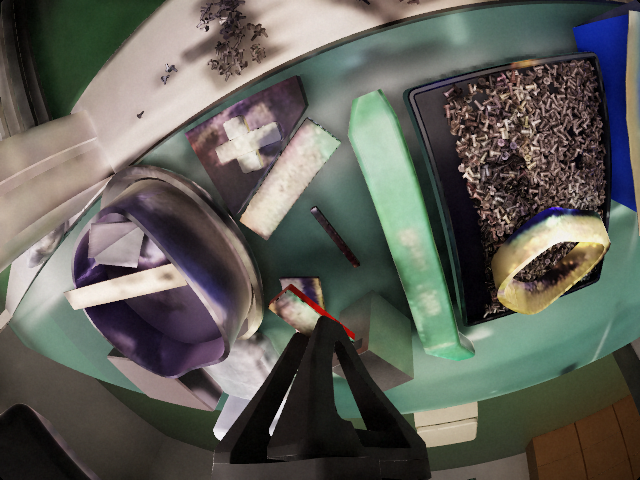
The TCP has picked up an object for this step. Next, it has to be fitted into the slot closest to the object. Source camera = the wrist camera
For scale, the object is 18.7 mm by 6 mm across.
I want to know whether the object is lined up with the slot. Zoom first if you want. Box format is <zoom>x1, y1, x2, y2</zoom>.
<zoom>240, 240, 390, 390</zoom>
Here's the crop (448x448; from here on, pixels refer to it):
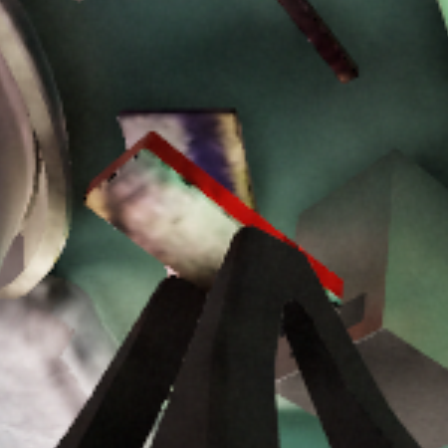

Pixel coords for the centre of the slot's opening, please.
(327, 326)

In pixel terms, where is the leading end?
(308, 313)

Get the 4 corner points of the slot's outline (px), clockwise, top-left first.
(294, 331), (366, 291), (363, 320), (289, 359)

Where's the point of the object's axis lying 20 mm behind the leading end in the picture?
(231, 256)

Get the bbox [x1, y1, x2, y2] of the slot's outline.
[289, 291, 366, 359]

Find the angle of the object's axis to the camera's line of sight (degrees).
60

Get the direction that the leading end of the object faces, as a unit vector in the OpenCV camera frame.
[0.73, 0.65, 0.21]

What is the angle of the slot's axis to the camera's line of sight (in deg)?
59

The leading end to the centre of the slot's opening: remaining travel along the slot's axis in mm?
4.1 mm

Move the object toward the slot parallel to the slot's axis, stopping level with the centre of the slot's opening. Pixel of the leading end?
(324, 323)

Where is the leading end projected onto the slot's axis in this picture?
(311, 316)

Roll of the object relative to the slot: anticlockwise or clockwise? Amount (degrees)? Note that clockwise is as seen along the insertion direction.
3 degrees anticlockwise

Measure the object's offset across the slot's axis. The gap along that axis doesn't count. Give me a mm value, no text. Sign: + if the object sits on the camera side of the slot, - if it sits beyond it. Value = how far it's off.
-1.7

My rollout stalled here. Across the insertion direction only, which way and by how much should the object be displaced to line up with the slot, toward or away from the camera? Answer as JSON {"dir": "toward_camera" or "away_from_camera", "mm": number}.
{"dir": "toward_camera", "mm": 1.7}

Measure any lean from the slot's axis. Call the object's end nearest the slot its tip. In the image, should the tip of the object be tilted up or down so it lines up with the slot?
up

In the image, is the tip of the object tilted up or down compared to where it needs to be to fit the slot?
down
